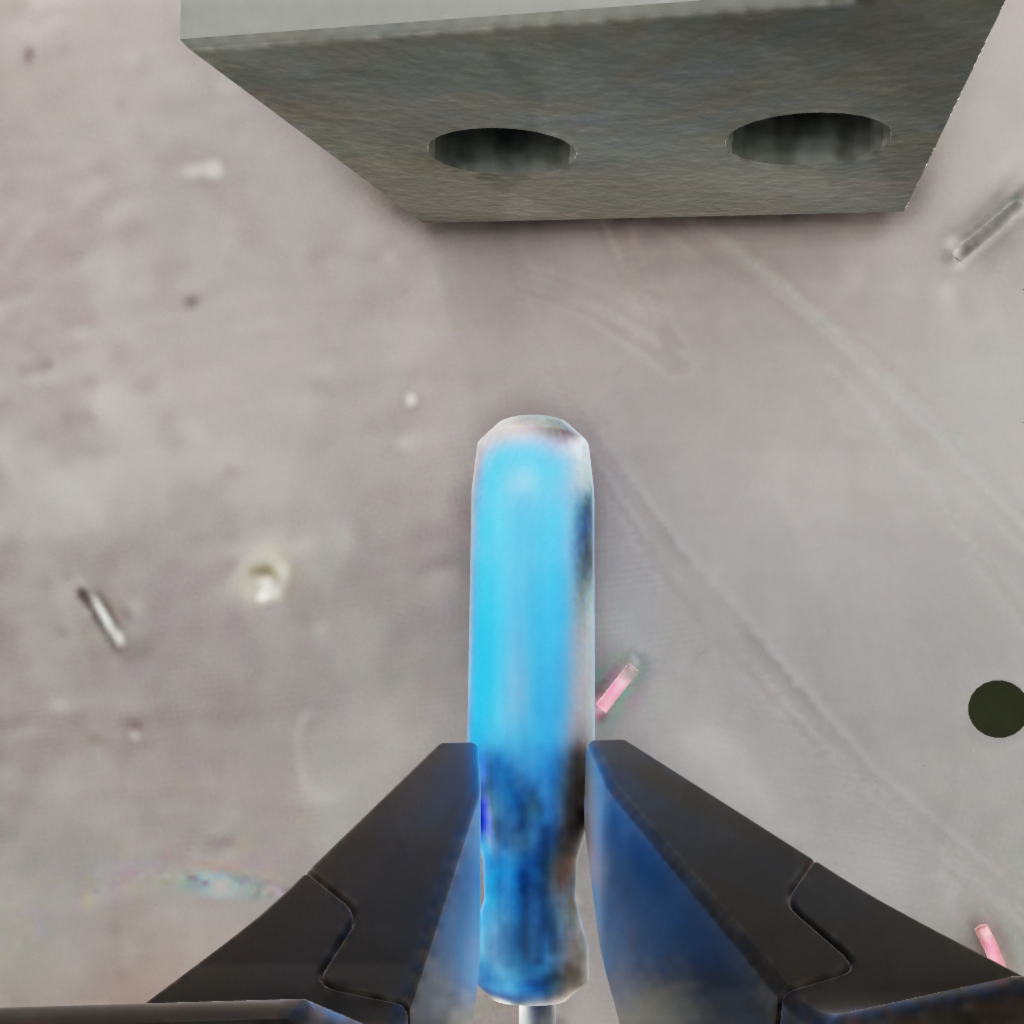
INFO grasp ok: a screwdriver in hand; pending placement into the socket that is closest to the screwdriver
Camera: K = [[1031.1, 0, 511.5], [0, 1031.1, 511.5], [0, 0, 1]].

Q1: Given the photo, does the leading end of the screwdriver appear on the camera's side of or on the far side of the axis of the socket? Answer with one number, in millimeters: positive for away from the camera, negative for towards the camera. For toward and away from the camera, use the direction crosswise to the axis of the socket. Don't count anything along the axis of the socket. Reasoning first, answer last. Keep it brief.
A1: Leading end at (533, 422), socket at (502, 153)
Gap along the axis ≈ 32.9 mm
Pushed straight in, it lands at (543, 150)
Its miss has a component of 4.6 px towards the camera
Scale that way ≈ 2.56 px/mm
Offset = 4.6 / 2.56 = 1.8 mm
So: -1.8
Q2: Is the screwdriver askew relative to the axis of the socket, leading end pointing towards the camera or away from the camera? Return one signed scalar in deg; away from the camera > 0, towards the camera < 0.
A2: 17
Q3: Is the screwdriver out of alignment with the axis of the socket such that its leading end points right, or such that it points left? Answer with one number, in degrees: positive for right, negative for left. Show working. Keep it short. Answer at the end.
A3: Leading end at (533, 422)
50 mm back along its center line: (530, 852)
If it were straight, that would be at (517, 826)
The difference has a component of 11.2 px right
At about 8.55 px/mm, that's 11.2 / 8.55 = 1.3 mm
Its tail end leans asin(1.3 / 50) = 1° that way, so its leading end points left
So: -1
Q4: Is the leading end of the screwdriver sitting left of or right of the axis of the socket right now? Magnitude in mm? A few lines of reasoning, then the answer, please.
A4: Leading end at (533, 422), socket at (502, 153)
Gap along the axis ≈ 32.9 mm
Pushed straight in, it lands at (543, 150)
Its miss has a component of 41.3 px right
Scale that way ≈ 8.2 px/mm
Offset = 41.3 / 8.2 = 5.0 mm
So: 5.0 mm right
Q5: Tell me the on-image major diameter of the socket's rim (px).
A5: 150
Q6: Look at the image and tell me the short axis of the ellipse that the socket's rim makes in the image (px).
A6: 46
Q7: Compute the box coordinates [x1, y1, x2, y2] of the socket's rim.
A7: [427, 127, 576, 174]
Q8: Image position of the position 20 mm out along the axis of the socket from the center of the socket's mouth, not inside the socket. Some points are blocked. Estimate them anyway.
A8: (496, 316)
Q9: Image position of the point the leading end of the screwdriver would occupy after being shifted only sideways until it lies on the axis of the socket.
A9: (492, 421)
